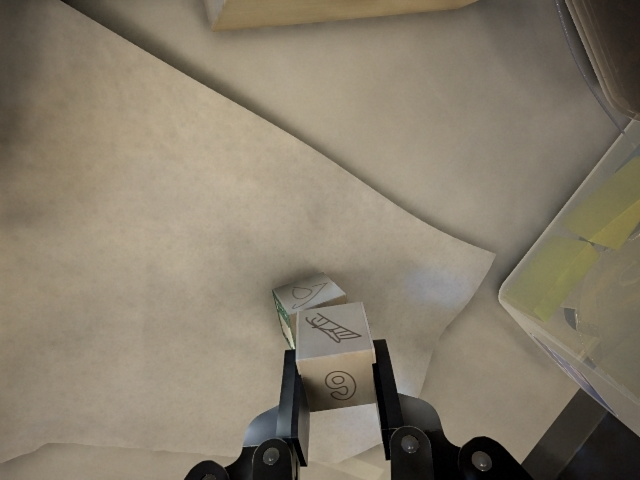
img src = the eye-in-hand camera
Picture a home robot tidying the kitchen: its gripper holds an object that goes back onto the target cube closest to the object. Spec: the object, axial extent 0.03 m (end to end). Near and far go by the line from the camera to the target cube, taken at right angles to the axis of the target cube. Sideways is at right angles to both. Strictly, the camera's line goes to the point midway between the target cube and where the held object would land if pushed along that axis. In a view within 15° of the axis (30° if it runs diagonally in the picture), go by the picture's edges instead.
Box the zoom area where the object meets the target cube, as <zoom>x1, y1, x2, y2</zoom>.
<zoom>250, 230, 430, 410</zoom>
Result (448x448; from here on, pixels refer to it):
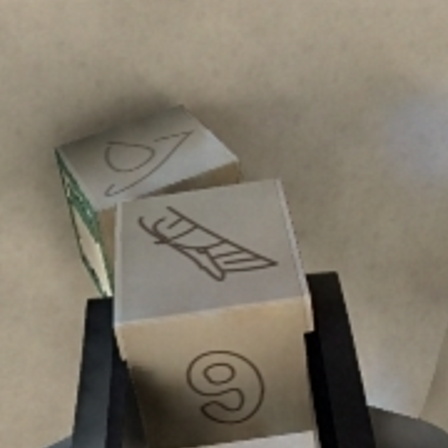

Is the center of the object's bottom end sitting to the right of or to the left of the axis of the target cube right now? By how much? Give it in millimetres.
3.7 mm right

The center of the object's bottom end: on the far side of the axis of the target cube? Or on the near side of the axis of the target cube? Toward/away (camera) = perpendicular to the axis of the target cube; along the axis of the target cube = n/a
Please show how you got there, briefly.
Leading end at (208, 251), target cube at (181, 249)
Gap along the axis ≈ 7.8 mm
Pushed straight on, it lands at (192, 230)
Its miss has a component of 8.1 px to the near side
Scale that way ≈ 4.14 px/mm
Offset = 8.1 / 4.14 = 2.0 mm
=> near side

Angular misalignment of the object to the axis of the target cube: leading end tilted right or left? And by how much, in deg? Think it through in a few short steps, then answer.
Leading end at (208, 251)
20 mm back along its center line: (218, 334)
If it were straight, that would be at (258, 313)
The difference has a component of 44.2 px left
At about 6.12 px/mm, that's 44.2 / 6.12 = 7.2 mm
Its back end leans asin(7.2 / 20) = 21° that way, so its leading end points right
=> 21° right

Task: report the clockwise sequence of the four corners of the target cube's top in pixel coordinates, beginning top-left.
(94, 211), (239, 158), (260, 283), (124, 340)

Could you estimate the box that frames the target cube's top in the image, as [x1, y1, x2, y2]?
[94, 158, 260, 340]

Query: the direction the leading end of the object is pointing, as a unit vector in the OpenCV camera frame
[-0.05, -0.45, 0.89]

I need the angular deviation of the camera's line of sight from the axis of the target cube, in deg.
39

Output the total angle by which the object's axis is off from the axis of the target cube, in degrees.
21

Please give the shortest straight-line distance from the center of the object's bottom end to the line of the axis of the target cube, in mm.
4.2
